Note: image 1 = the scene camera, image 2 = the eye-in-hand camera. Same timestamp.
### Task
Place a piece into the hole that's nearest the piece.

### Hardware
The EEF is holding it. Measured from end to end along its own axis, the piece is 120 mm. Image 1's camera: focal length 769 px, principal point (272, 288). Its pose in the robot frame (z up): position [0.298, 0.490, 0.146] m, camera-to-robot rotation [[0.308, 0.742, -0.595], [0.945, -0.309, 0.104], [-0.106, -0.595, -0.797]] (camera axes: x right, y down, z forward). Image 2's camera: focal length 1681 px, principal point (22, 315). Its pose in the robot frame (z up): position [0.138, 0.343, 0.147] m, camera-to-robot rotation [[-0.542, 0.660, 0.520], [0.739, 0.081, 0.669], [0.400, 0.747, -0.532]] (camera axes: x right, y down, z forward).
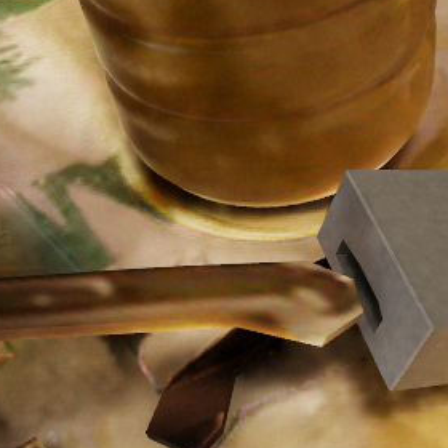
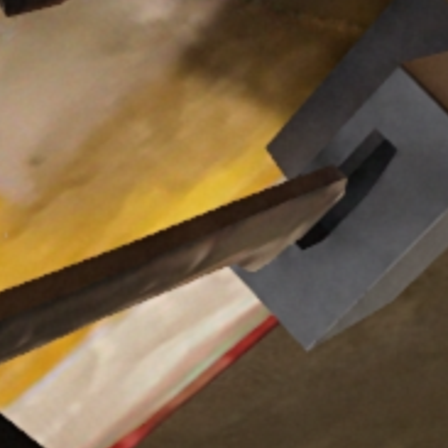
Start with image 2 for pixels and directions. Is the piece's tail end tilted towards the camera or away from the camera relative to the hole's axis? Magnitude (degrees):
0°
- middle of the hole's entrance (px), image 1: (359, 283)
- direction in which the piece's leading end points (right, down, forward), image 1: [0.91, -0.06, 0.41]
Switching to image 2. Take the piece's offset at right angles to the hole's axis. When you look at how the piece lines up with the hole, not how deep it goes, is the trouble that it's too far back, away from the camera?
Yes
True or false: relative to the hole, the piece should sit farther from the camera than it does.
False
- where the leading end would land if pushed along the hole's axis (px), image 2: (324, 205)
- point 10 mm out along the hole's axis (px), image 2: (311, 205)
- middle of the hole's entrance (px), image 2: (340, 193)
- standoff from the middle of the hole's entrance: 1 mm
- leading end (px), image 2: (320, 206)
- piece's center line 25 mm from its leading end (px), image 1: (226, 307)
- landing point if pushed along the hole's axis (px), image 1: (363, 297)
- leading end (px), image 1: (358, 297)
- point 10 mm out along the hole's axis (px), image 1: (309, 286)
